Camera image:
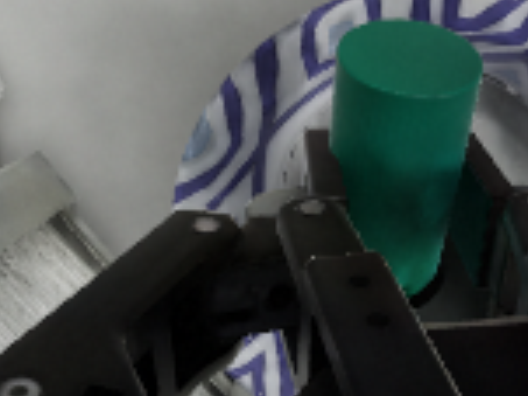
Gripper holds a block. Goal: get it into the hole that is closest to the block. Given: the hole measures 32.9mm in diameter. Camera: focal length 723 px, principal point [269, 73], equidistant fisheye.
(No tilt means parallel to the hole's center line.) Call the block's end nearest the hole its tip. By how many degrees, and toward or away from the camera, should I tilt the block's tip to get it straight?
10 degrees, toward the camera.
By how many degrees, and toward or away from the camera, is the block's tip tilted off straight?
10 degrees, away from the camera.
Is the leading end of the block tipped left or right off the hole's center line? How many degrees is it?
left, 15 degrees
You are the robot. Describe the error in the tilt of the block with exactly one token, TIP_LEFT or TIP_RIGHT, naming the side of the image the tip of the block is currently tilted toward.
TIP_LEFT
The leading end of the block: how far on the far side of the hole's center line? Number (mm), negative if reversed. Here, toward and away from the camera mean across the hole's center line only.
-0.4
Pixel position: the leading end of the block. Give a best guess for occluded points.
[378, 255]
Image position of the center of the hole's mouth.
[382, 276]
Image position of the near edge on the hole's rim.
[390, 319]
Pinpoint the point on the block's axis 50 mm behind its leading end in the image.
[407, 90]
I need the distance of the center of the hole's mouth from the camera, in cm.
18.8 cm
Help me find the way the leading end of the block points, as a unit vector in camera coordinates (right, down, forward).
[-0.03, 0.84, 0.55]
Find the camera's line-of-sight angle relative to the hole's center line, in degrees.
50 degrees
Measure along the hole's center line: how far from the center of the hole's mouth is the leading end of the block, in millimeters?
7.2 mm
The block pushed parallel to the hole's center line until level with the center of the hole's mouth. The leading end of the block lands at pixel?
[382, 277]
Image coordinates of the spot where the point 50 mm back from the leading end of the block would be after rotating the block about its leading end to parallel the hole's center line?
[341, 76]
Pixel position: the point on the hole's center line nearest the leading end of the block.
[378, 255]
